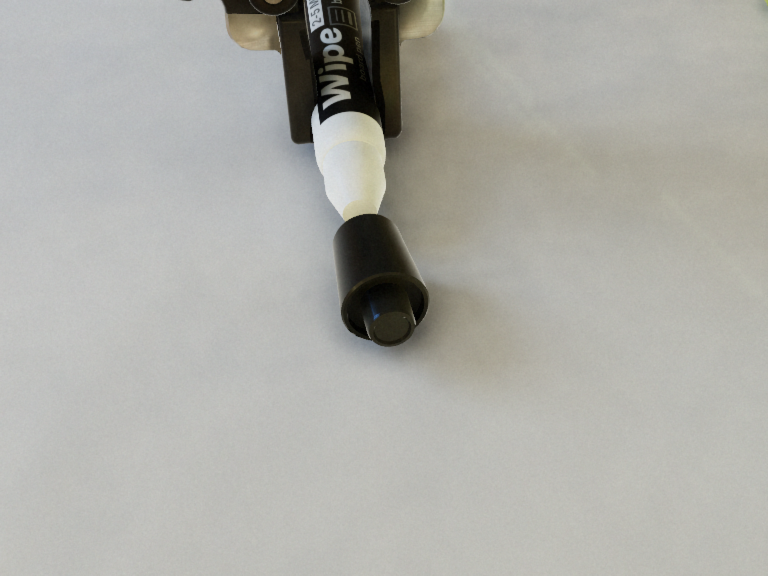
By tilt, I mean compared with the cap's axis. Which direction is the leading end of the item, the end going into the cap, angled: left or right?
left
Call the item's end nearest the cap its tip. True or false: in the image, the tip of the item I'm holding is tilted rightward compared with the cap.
False
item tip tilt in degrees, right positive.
-5
